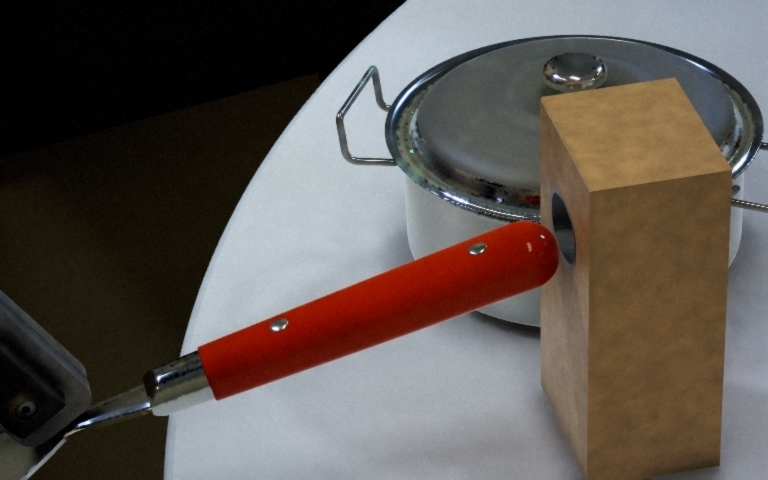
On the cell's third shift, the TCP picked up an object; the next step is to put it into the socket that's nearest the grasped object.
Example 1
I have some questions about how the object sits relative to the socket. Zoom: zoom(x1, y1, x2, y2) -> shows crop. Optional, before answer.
zoom(250, 50, 600, 400)
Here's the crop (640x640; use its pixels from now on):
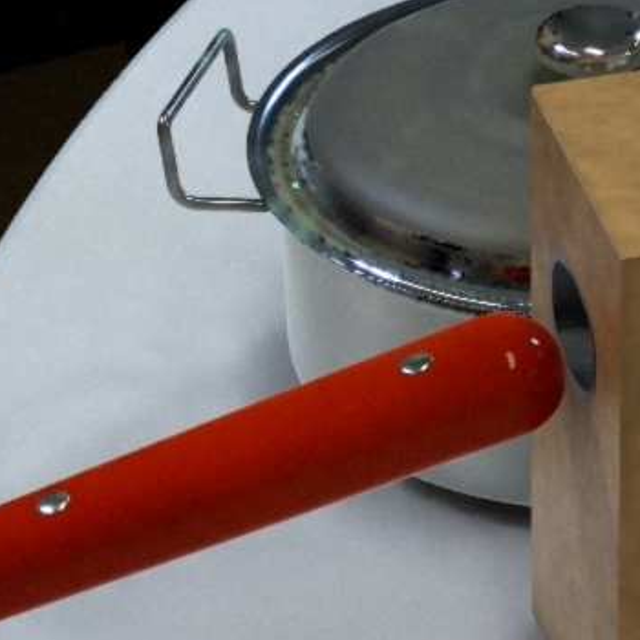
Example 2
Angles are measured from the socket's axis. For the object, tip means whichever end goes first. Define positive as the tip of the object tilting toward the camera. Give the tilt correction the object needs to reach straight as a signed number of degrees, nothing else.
-8.0
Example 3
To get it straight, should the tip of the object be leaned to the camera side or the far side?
Lean it 8.0° to the far side.
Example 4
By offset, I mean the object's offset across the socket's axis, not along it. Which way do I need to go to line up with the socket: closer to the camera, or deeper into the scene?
Closer to the camera.
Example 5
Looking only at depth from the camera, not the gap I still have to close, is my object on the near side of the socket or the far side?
It's on the far side.
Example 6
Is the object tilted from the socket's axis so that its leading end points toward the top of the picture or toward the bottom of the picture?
up
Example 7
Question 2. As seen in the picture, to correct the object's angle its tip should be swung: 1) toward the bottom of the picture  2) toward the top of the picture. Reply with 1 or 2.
1
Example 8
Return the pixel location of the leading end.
(562, 352)
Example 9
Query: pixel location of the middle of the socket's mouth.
(572, 325)
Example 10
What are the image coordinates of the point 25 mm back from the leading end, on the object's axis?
(380, 421)
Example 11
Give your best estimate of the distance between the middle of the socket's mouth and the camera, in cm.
66.4 cm
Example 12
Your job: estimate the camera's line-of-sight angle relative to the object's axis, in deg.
85.0 degrees
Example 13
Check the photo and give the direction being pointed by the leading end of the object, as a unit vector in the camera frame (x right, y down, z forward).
[0.93, -0.35, 0.03]
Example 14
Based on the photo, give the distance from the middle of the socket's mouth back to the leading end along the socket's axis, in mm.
1.4 mm
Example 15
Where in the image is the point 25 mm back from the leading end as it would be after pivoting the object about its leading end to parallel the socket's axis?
(373, 381)
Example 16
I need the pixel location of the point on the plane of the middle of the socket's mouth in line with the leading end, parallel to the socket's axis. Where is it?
(572, 350)
